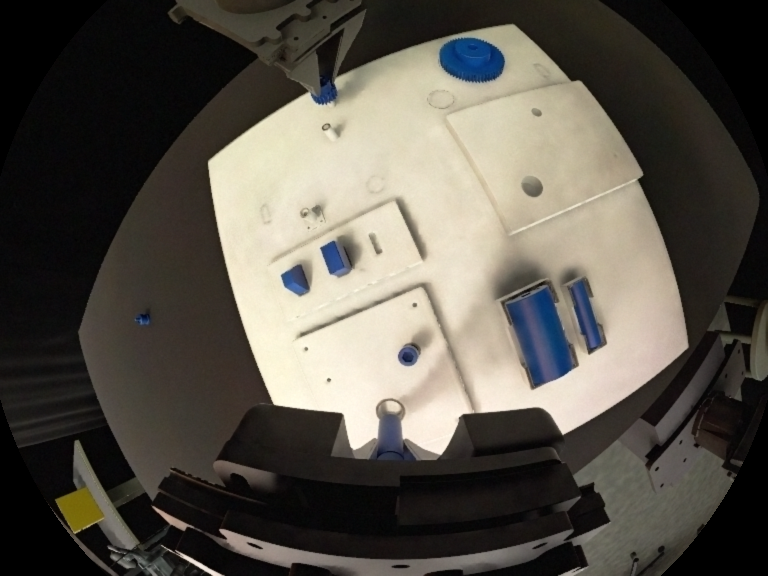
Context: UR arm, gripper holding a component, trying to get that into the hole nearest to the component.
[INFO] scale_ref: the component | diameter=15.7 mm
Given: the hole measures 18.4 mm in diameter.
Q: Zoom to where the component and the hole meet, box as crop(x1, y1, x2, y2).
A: crop(340, 370, 450, 480)
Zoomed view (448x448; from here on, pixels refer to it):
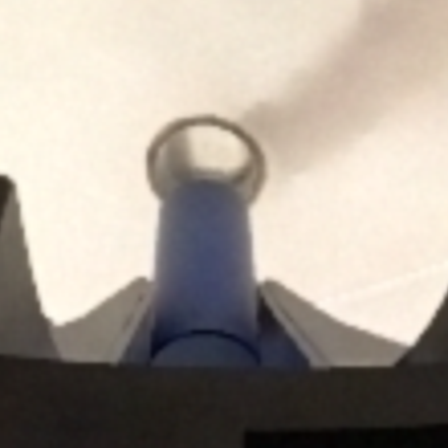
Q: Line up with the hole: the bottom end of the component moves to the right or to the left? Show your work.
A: Leading end at (203, 218), hole at (206, 171)
Gap along the axis ≈ 15.9 mm
Pushed straight in, it lands at (219, 182)
Its miss has a component of 16.1 px to the right
Scale that way ≈ 5.49 px/mm
Offset = 16.1 / 5.49 = 2.9 mm
Final answer: left
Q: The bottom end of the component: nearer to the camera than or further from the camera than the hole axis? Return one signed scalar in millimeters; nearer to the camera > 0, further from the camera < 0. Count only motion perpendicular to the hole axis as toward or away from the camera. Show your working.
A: Leading end at (203, 218), hole at (206, 171)
Gap along the axis ≈ 15.9 mm
Pushed straight in, it lands at (219, 182)
Its miss has a component of 5.6 px further from the camera
Scale that way ≈ 4.85 px/mm
Offset = 5.6 / 4.85 = 1.2 mm
Final answer: -1.2
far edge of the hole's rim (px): (188, 212)
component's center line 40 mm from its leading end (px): (204, 343)
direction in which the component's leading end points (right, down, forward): [0.02, 0.03, 1.00]
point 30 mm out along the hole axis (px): (173, 243)
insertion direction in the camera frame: [0.19, 0.04, 0.98]
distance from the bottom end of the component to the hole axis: 3.1 mm
